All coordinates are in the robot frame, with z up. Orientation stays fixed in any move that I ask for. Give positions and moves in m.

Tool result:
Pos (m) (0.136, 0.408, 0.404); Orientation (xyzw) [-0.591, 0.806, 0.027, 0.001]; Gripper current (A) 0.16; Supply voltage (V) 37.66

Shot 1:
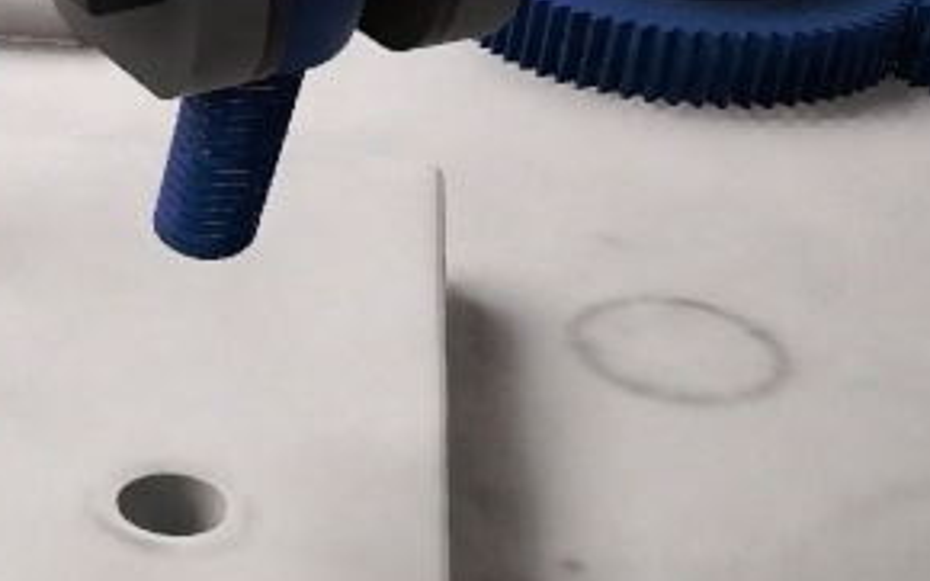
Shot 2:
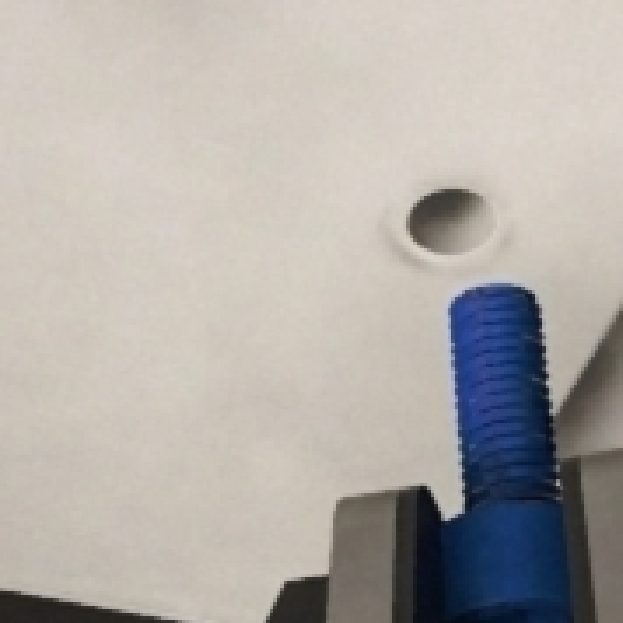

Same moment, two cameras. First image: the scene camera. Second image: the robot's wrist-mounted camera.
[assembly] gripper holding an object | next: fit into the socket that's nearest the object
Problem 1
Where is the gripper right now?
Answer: (0.136, 0.408, 0.404)
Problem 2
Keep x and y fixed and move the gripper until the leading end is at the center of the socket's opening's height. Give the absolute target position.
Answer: (0.136, 0.408, 0.384)
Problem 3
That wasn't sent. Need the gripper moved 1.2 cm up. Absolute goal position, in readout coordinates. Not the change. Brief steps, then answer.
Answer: Now at (0.136, 0.408, 0.404)
Move by (0.000, 0.000, 0.012)
x: 0.136 + 0.000 = 0.136
y: 0.408 + 0.000 = 0.408
z: 0.404 + 0.012 = 0.416
Answer: (0.136, 0.408, 0.416)
